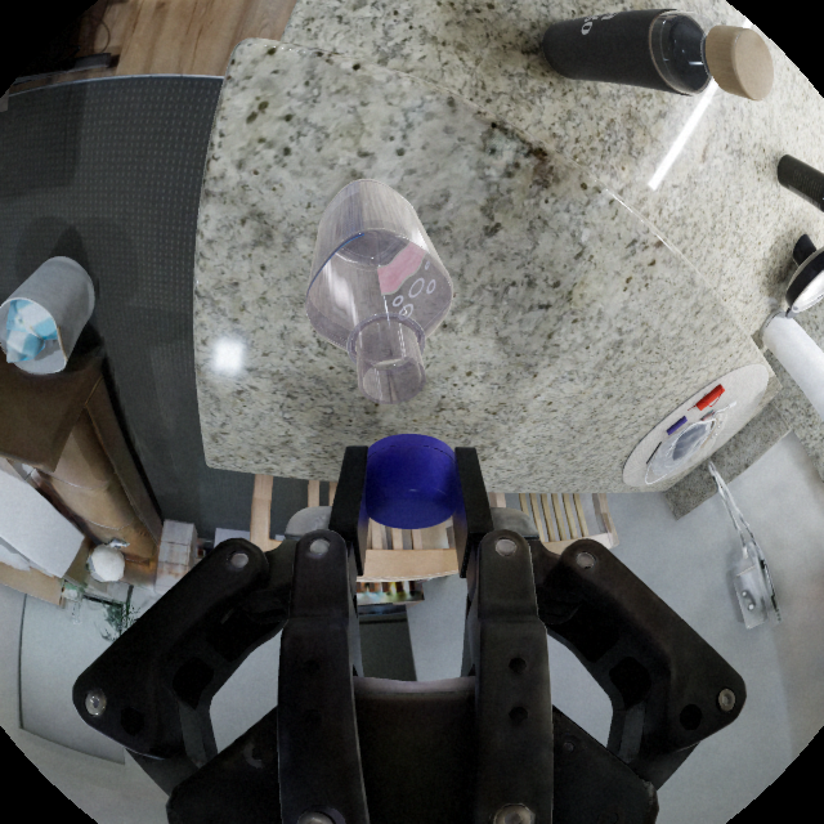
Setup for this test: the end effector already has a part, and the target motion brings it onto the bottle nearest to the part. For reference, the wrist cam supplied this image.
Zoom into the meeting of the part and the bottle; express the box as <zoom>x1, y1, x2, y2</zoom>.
<zoom>290, 330, 520, 560</zoom>
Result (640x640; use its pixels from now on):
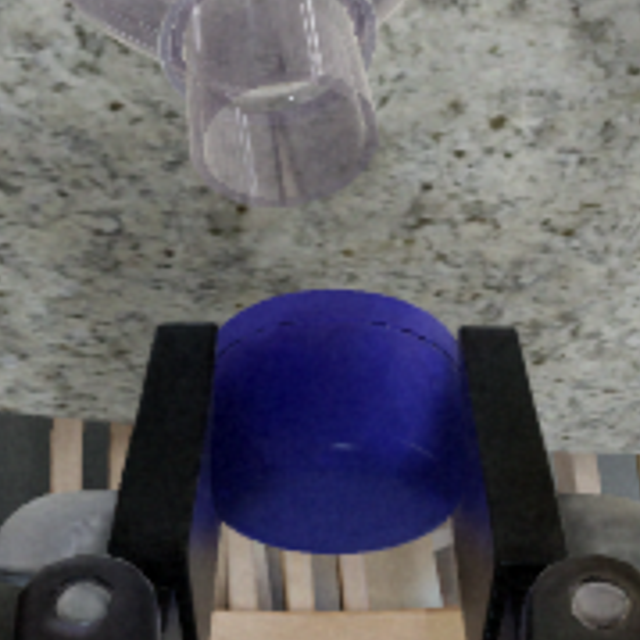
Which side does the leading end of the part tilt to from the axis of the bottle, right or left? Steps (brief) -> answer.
Leading end at (334, 362)
10 mm back along its center line: (333, 436)
If it were straight, that would be at (346, 435)
The difference has a component of 13.2 px left
At about 8.82 px/mm, that's 13.2 / 8.82 = 1.5 mm
Its tail end leans asin(1.5 / 10) = 9° that way, so its leading end points right
Answer: right
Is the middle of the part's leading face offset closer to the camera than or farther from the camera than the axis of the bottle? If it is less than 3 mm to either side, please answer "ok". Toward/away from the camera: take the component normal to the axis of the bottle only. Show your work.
Leading end at (334, 362), bottle at (285, 143)
Gap along the axis ≈ 29.9 mm
Pushed straight on, it lands at (302, 180)
Its miss has a component of 38.7 px farther from the camera
Scale that way ≈ 5.14 px/mm
Offset = 38.7 / 5.14 = 7.5 mm
Answer: farther
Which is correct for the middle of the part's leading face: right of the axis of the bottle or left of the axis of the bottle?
right
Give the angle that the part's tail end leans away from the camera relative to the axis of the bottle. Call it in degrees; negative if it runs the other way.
-1
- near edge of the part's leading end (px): (322, 287)
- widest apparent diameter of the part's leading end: 251 px
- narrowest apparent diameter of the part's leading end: 136 px
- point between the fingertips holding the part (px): (333, 385)
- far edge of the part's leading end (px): (343, 423)
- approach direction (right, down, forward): [-0.15, -0.76, 0.64]
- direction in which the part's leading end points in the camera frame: [0.00, -0.76, 0.65]
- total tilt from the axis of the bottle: 9°
